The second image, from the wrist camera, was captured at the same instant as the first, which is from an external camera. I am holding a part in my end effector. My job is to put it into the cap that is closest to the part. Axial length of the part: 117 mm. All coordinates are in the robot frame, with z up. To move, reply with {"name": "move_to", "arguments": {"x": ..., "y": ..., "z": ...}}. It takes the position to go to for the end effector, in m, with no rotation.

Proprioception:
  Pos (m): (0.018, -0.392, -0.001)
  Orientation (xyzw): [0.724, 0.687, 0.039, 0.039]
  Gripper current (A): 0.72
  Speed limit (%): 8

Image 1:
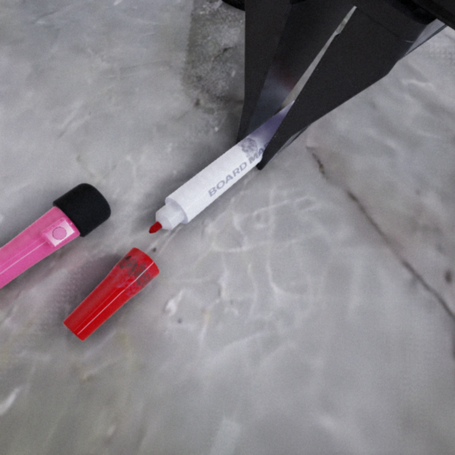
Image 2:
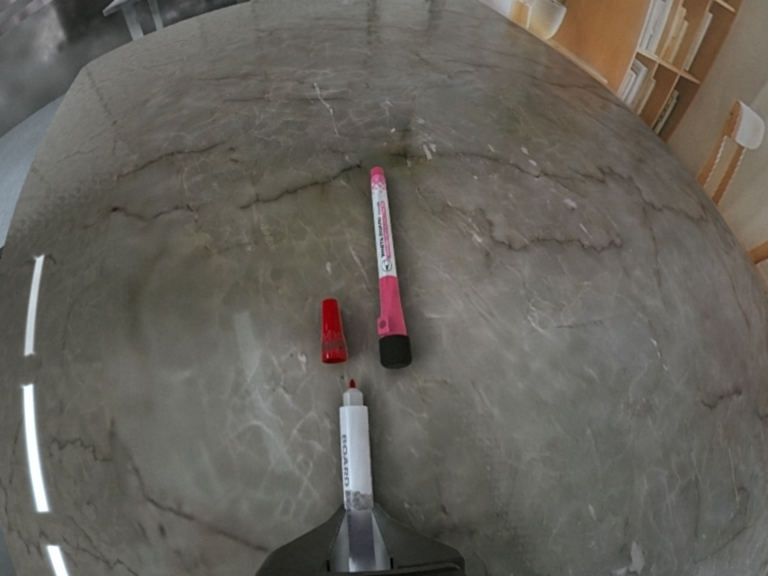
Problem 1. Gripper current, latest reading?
0.72 A
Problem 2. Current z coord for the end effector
-0.001
